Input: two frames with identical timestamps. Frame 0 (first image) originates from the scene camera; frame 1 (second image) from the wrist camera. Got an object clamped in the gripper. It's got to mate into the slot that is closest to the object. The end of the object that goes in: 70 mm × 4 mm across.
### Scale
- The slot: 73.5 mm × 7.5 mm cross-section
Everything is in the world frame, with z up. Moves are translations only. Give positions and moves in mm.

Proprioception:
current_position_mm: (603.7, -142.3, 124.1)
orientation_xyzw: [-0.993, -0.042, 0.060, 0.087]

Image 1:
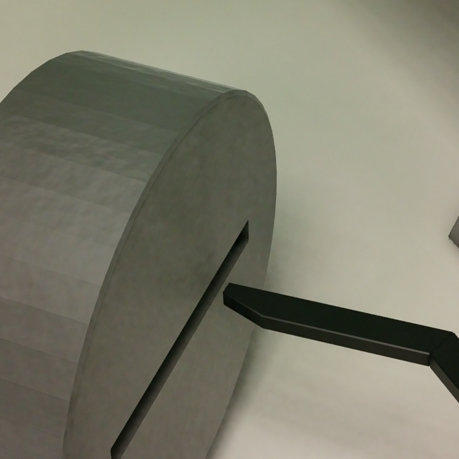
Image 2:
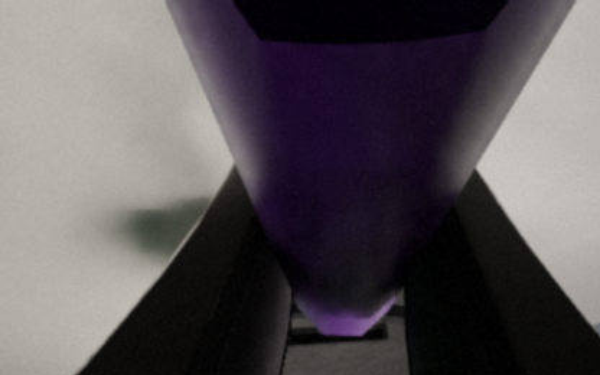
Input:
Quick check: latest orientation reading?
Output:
[-0.993, -0.042, 0.060, 0.087]
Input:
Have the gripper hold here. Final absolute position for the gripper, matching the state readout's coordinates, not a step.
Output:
(603.7, -142.3, 124.1)
